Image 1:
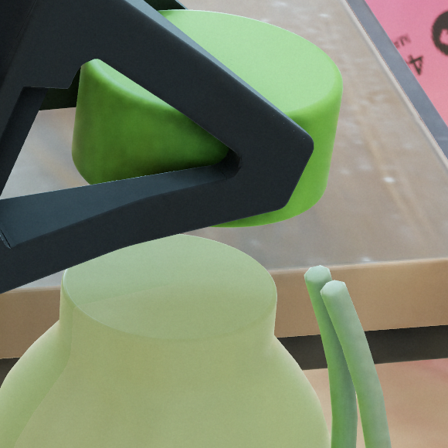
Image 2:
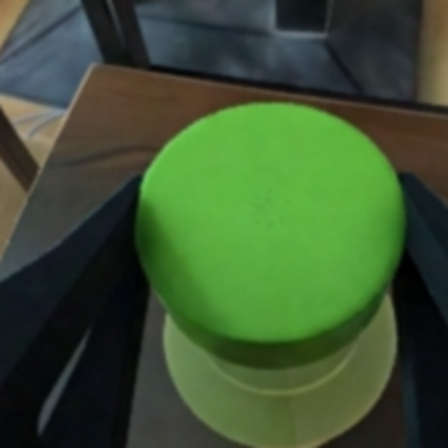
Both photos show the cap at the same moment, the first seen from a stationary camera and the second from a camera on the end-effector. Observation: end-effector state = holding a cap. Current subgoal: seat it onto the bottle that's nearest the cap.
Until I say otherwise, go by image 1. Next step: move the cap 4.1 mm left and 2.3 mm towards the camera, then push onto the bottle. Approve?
Not yet. Tilt the cap's upper end 4° left, pivoting on its bottom. Then make that move, and push it straight on.
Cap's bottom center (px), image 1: (198, 167)
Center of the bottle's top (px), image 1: (169, 284)
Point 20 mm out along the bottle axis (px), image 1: (175, 191)
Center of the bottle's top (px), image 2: (277, 306)
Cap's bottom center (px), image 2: (272, 257)
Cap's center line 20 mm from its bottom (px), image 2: (269, 213)
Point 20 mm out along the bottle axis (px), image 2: (275, 284)
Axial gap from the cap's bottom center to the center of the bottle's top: 24.2 mm
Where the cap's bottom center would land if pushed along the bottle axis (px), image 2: (275, 288)
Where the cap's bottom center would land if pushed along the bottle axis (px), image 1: (191, 279)
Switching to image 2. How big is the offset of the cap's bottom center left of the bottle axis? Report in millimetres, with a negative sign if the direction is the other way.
+0.5
